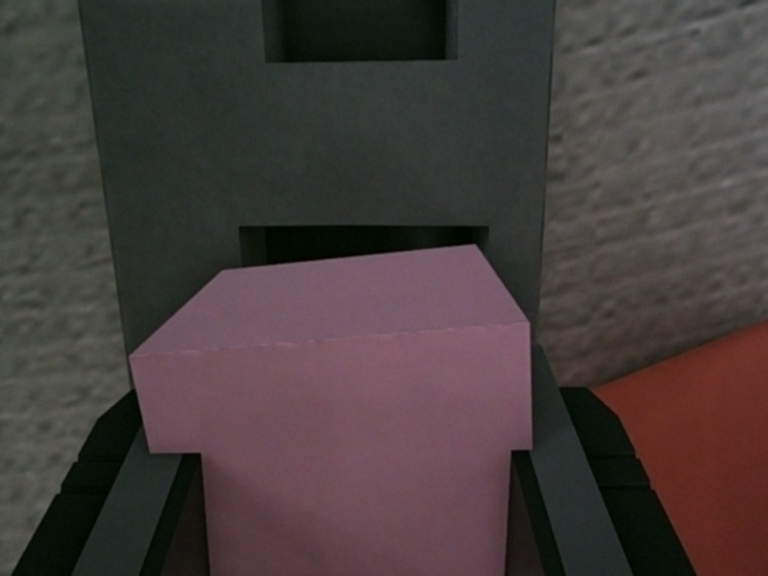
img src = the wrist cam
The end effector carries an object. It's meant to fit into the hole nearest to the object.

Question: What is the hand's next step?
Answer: Twist the object 5° clockwise, as seen from its rear end. Shift the object 1.6 mm towards the camera. Then guide it straight in.
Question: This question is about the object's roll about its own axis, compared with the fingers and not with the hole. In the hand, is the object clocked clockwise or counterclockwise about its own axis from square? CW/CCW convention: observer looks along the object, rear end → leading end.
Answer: counterclockwise
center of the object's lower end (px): (364, 377)
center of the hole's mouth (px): (368, 344)
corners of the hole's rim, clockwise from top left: (238, 226), (492, 222), (485, 450), (256, 453)
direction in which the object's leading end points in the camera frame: [-0.01, -0.26, 0.97]
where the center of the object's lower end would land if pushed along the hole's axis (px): (366, 353)
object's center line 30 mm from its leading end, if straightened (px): (355, 502)
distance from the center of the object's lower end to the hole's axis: 1.6 mm
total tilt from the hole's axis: 2°
